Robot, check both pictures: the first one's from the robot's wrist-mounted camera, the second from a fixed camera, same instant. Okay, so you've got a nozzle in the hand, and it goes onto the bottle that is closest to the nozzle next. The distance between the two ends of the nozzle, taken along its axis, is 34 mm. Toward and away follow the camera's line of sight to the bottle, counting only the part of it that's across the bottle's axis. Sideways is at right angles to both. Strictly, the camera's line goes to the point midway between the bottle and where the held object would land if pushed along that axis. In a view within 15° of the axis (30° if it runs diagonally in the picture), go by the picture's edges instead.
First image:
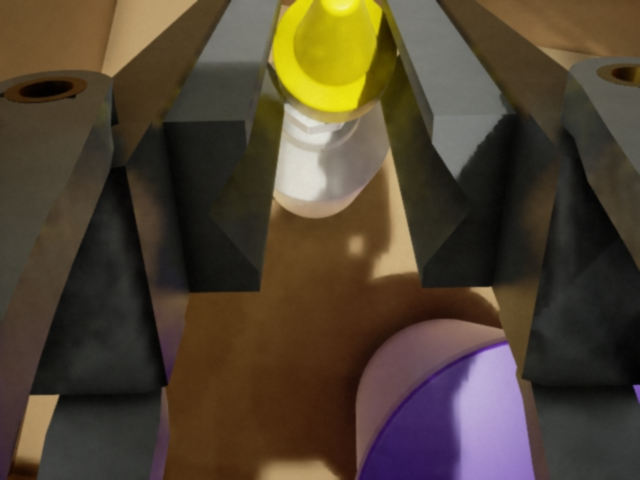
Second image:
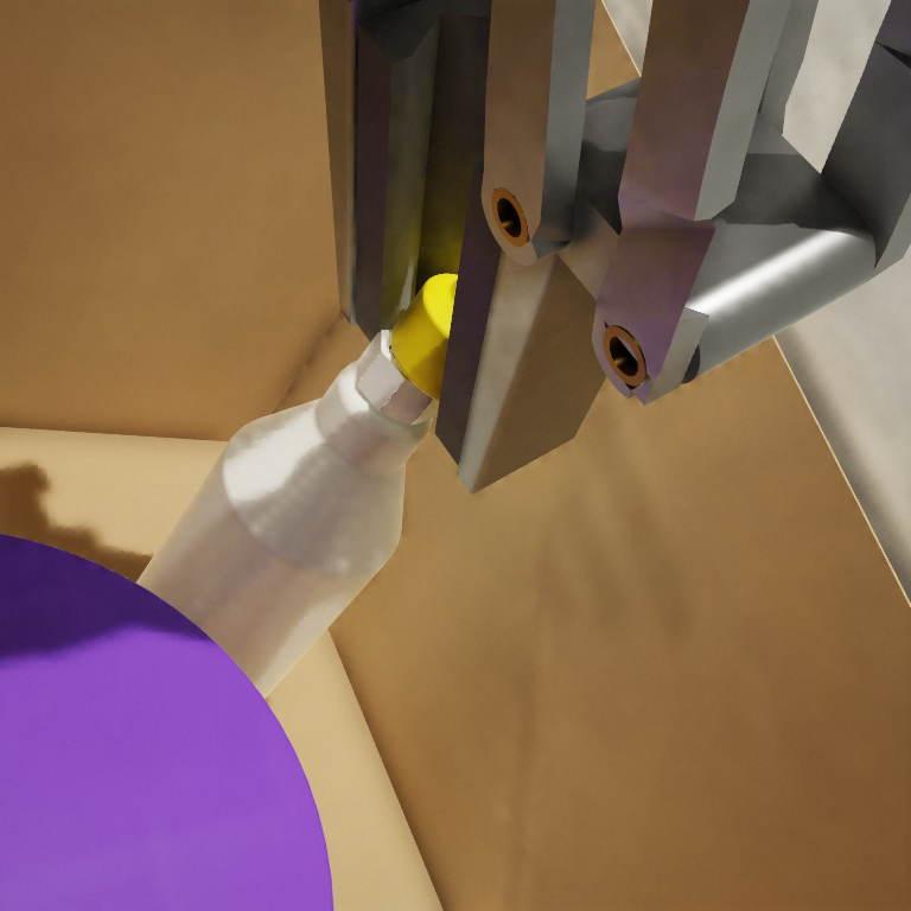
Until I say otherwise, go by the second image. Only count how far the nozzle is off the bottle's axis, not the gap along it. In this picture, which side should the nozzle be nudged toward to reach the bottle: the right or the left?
It should be nudged toward the left.
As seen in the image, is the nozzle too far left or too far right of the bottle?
Too far right
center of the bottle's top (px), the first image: (317, 84)
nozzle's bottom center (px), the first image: (333, 67)
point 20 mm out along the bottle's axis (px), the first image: (318, 50)
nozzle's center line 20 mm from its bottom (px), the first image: (336, 30)
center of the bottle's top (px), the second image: (420, 356)
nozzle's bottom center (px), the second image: (442, 365)
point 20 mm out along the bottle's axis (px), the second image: (488, 267)
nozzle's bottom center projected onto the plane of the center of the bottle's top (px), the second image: (440, 367)
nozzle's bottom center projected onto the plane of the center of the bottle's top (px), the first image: (333, 68)
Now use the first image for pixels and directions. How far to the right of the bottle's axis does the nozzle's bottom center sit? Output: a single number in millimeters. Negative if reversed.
2.7
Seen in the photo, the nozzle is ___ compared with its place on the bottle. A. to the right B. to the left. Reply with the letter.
A
